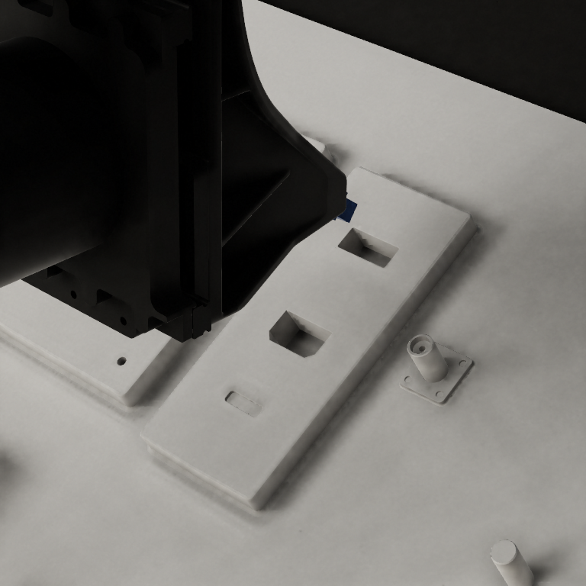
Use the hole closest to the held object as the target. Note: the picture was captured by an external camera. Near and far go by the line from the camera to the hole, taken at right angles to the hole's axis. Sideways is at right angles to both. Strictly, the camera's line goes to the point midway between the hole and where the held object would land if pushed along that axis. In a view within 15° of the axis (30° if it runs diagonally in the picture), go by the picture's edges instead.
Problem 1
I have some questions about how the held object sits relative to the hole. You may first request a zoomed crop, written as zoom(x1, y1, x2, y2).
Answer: zoom(280, 150, 460, 330)
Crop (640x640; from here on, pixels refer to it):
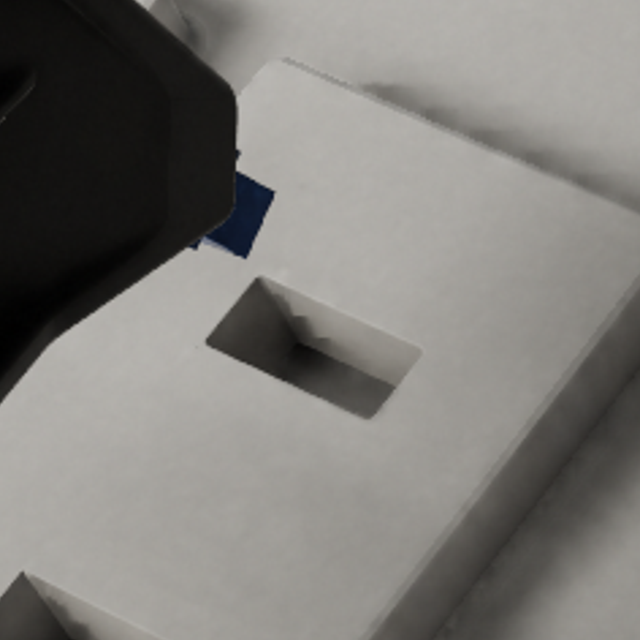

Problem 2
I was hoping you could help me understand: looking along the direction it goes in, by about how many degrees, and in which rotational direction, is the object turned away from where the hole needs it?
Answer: 3° counterclockwise

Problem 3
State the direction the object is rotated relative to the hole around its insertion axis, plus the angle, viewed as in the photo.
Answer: counterclockwise, 3°
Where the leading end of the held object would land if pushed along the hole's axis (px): (300, 396)

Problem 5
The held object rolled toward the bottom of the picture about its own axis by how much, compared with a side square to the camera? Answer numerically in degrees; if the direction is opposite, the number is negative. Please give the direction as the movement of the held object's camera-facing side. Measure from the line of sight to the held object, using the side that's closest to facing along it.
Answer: -6

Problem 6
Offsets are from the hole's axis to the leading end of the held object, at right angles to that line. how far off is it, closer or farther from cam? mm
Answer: closer, 4.4 mm

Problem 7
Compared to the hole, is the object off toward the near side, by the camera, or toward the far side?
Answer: Toward the near side, 4.4 mm.
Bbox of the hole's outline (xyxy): [202, 273, 425, 420]
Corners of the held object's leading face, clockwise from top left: (123, 136), (276, 191), (247, 260), (95, 203)

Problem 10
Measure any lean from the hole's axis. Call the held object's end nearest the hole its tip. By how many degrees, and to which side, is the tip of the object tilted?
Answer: 19° to the right

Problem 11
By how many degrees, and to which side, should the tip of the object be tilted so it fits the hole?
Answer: 19° to the left
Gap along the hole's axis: 30.2 mm
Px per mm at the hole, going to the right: 11.1
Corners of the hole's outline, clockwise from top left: (257, 273), (425, 349), (370, 420), (202, 342)
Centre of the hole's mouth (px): (313, 345)
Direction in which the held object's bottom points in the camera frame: [0.56, 0.24, 0.79]

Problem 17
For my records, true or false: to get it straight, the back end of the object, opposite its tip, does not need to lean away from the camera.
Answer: False

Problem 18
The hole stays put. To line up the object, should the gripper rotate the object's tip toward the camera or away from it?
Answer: Rotate the tip 10° toward the camera.
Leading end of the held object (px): (185, 197)
